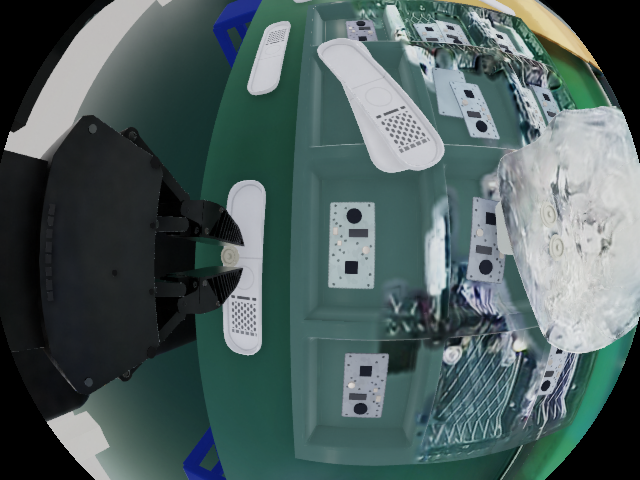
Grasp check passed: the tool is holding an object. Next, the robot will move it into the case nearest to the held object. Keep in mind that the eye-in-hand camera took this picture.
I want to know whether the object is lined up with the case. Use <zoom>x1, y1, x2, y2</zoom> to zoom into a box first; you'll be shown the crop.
<zoom>60, 70, 390, 400</zoom>
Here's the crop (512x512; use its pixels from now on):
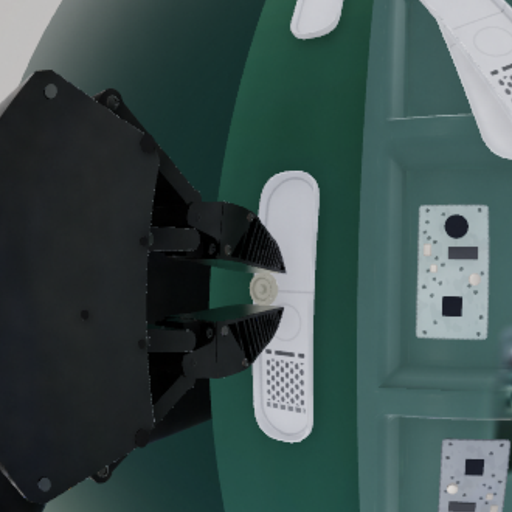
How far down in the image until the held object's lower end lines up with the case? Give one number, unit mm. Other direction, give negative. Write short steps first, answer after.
Leading end at (264, 289), case at (280, 308)
Gap along the axis ≈ 2.5 mm
Pushed straight in, it lands at (266, 289)
Its miss has a component of 18.5 px up in the image
Scale that way ≈ 1.85 px/mm
Offset = 18.5 / 1.85 = 10.0 mm
=> 10.0
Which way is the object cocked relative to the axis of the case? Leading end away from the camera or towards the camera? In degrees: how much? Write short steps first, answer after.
If it were straight, the object would be seen about 33° from end-on
It's seen about 33° from end-on
Its back end leans 33 - 33 = 0°
=> 0 deg
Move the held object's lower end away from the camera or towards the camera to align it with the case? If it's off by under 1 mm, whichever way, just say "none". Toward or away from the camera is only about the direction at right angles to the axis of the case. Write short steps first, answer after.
Leading end at (264, 289), case at (280, 308)
Gap along the axis ≈ 2.5 mm
Pushed straight in, it lands at (266, 289)
Its miss has a component of 13.5 px away from the camera
Scale that way ≈ 1.54 px/mm
Offset = 13.5 / 1.54 = 8.8 mm
=> towards
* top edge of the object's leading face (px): (264, 271)
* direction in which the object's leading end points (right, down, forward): [0.18, 0.07, 0.98]
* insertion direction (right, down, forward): [0.19, 0.10, 0.98]
